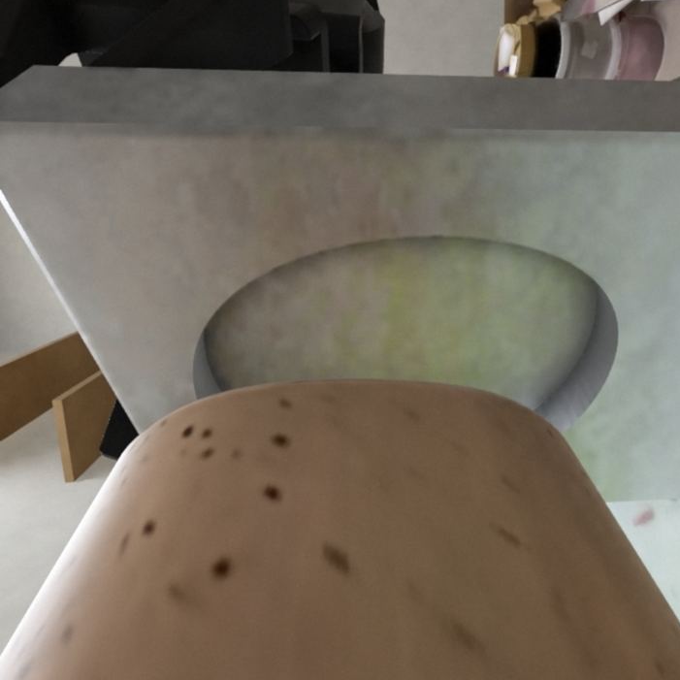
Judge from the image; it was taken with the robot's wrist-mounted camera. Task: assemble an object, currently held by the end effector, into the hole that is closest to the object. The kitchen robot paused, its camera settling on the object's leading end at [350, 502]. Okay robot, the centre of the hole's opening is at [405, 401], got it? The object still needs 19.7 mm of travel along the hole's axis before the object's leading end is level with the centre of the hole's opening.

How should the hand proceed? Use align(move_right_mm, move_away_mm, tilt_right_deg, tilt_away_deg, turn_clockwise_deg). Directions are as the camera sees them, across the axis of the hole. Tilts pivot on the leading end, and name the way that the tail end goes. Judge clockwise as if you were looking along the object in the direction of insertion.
align(12.3, -1.0, 1, 2, 0)
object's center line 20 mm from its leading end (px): [352, 634]
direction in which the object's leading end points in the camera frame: [-0.05, -0.68, 0.73]
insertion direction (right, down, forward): [-0.06, -0.70, 0.71]
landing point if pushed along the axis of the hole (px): [348, 409]
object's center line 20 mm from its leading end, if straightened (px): [355, 634]
